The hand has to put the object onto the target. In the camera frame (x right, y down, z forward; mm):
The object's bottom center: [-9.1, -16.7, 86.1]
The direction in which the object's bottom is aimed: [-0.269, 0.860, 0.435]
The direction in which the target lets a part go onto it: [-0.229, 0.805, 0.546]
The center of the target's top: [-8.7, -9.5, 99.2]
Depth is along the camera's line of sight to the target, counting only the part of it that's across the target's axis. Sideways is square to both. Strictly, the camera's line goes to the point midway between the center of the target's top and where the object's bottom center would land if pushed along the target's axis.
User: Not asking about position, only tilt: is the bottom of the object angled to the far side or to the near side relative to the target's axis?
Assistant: Near side
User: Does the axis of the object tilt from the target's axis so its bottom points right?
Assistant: No
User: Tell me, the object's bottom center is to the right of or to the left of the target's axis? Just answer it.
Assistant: Left
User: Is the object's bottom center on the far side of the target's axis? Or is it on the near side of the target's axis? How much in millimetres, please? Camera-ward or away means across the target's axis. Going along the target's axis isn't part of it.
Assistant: Near side, 6.9 mm
